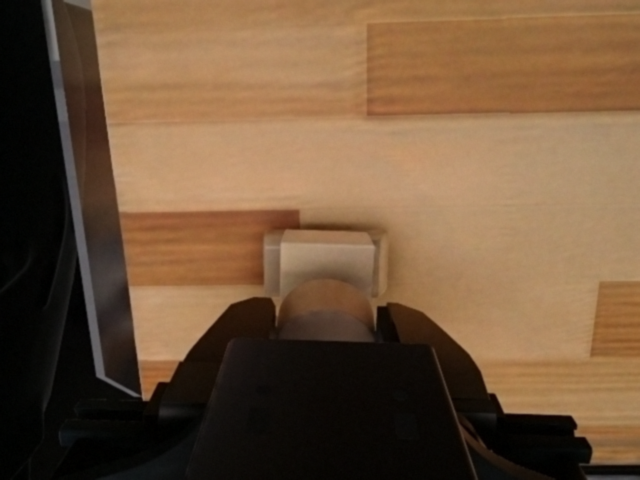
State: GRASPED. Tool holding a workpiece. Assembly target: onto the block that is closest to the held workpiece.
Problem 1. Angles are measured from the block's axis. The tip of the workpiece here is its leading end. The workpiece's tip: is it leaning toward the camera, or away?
toward
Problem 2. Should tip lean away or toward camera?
away
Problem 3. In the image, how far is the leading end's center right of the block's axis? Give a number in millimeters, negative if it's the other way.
0
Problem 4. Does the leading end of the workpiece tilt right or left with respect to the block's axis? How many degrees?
1 degree left
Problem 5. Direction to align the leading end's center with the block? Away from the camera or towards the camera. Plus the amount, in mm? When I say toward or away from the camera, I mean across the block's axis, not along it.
2 mm towards
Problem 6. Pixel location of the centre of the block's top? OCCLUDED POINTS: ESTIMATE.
(326, 288)
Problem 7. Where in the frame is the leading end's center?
(325, 318)
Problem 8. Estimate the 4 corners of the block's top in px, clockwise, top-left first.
(279, 241), (375, 245), (370, 333), (279, 329)
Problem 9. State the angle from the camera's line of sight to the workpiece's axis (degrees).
36
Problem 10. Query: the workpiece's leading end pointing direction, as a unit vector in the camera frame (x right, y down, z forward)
[0.02, -0.47, 0.88]
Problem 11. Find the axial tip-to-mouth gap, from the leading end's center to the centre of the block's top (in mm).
17
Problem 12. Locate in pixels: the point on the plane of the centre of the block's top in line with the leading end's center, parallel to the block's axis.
(327, 295)
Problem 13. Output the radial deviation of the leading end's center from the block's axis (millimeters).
2
